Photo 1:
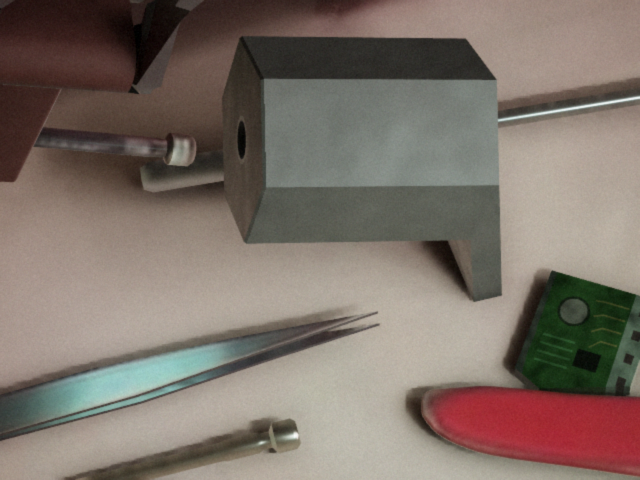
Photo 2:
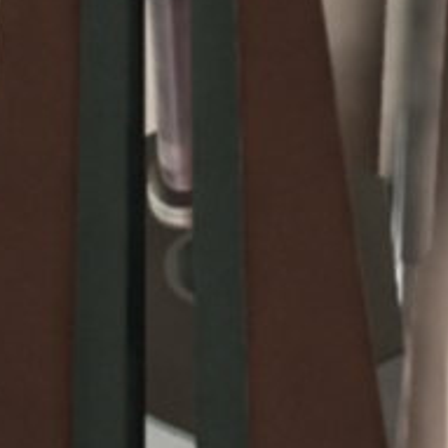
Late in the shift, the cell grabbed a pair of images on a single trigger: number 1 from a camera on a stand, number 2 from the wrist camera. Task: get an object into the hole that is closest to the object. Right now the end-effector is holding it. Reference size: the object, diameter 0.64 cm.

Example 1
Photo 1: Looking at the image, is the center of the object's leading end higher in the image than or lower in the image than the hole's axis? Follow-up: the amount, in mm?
lower, 2.1 mm
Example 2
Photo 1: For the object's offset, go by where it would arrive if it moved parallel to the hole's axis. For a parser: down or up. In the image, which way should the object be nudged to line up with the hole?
up
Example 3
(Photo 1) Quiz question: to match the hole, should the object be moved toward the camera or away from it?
Away from it
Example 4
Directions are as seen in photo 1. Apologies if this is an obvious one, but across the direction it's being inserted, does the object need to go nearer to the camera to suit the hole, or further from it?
further
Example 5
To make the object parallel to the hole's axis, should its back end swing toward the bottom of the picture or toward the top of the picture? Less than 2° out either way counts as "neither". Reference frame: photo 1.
down
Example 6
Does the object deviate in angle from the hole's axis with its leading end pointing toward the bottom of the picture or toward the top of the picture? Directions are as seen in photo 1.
down
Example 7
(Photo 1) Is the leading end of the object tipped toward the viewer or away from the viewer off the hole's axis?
away
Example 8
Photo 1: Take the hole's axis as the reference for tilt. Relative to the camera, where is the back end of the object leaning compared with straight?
Toward the camera
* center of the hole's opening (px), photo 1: (241, 139)
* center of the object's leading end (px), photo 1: (192, 150)
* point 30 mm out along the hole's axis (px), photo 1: (93, 140)
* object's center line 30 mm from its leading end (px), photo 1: (45, 137)
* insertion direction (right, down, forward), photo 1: [0.97, -0.02, 0.26]
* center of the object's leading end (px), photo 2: (183, 202)
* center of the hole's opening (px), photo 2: (213, 265)
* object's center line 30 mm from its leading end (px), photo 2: (173, 30)
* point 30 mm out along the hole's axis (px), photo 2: (207, 65)
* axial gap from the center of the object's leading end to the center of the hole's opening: 10.5 mm
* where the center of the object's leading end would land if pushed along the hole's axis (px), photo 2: (186, 266)
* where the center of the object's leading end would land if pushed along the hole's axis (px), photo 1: (243, 150)
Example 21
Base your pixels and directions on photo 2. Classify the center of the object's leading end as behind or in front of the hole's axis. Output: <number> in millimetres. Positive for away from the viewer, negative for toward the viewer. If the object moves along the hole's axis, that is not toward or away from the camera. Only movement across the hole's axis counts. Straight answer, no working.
-0.1
